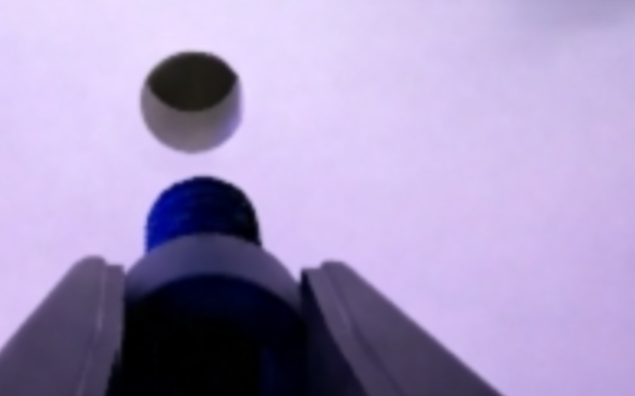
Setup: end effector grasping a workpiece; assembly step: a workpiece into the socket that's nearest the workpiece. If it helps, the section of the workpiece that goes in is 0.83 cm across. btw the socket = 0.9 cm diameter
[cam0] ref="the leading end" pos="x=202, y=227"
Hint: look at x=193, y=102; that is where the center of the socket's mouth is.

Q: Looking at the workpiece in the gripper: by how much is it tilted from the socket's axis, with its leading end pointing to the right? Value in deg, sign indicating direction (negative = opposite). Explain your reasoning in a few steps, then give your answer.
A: Leading end at x=202, y=227
20 mm back along its center line: x=205, y=328
If it were straight, that would be at x=208, y=326
The difference has a component of 2.8 px to the left
At about 16.0 px/mm, that's 2.8 / 16.0 = 0.2 mm
Its back end leans asin(0.2 / 20) = 1° that way, so its leading end points to the right
Answer: 1

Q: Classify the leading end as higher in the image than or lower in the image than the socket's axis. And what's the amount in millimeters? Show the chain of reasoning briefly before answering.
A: Leading end at x=202, y=227, socket at x=193, y=102
Gap along the axis ≈ 30.5 mm
Pushed straight in, it lands at x=195, y=119
Its miss has a component of 17.7 px toward the bottom of the picture
Scale that way ≈ 11.09 px/mm
Offset = 17.7 / 11.09 = 1.6 mm
Answer: lower, 1.6 mm

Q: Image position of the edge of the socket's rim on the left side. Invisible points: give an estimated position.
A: x=141, y=102

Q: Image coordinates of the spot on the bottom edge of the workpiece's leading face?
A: x=202, y=281

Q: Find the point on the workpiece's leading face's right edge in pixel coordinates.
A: x=259, y=227

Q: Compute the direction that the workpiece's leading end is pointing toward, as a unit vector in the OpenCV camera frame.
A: [0.00, -0.32, 0.95]
